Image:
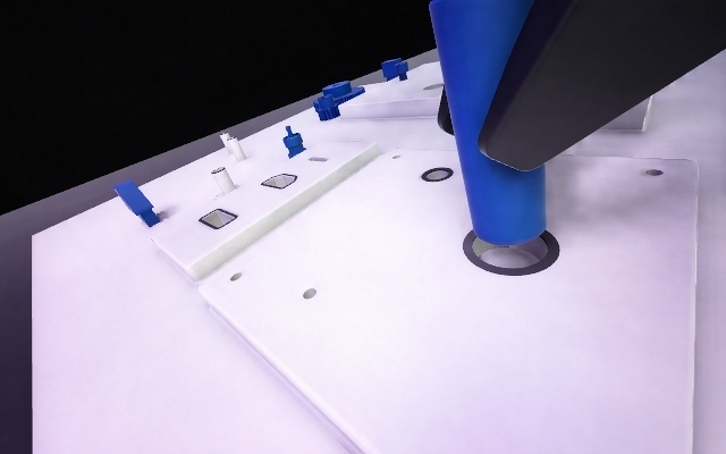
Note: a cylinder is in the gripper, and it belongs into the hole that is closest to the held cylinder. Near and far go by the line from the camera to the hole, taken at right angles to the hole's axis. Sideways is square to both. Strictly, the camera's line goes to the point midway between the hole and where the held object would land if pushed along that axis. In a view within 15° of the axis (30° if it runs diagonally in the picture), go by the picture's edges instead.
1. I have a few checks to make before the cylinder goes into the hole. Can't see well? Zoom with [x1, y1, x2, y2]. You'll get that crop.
[316, 0, 726, 410]
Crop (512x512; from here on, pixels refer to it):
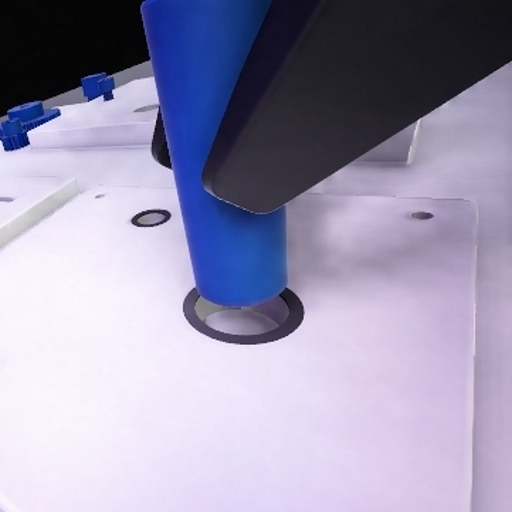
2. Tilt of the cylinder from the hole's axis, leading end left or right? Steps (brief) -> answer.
Leading end at x=239, y=281
30 mm back along its center line: x=221, y=127
If it were straight, that would be at x=243, y=120
The difference has a component of 22.5 px left
At about 7.38 px/mm, that's 22.5 / 7.38 = 3.0 mm
Its back end leans asin(3.0 / 30) = 6° that way, so its leading end points right
Final answer: right
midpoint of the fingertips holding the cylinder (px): x=208, y=188
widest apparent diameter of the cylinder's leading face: 93 px
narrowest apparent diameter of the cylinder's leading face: 51 px
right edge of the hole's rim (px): x=289, y=308
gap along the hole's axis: 6.0 mm
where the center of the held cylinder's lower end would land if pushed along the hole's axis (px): x=239, y=305
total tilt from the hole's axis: 6°
